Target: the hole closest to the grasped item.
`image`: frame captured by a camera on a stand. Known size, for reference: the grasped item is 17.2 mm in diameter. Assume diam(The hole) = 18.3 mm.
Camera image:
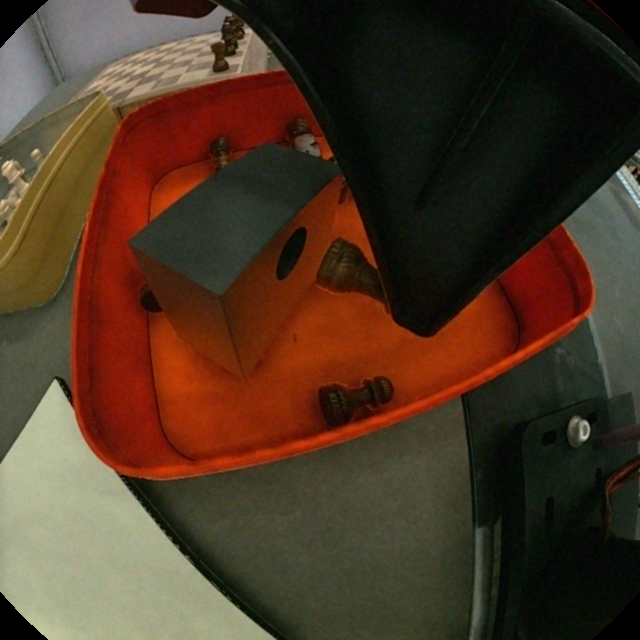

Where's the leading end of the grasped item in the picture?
(327, 261)
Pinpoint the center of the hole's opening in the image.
(292, 253)
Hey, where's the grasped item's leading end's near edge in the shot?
(322, 258)
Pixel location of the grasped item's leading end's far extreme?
(332, 263)
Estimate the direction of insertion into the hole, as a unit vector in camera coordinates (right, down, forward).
[-0.88, -0.45, 0.13]
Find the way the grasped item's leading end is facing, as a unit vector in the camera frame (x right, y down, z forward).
[-0.88, -0.46, 0.13]
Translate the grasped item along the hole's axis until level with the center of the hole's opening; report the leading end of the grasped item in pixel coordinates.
(298, 247)
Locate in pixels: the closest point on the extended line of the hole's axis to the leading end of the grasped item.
(322, 267)
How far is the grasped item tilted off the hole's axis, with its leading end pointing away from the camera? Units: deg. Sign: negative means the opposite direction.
0
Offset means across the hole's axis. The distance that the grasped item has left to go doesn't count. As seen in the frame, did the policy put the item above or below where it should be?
Above
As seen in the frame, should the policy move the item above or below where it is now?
Below
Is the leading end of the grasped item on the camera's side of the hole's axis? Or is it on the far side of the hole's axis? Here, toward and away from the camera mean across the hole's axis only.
far side
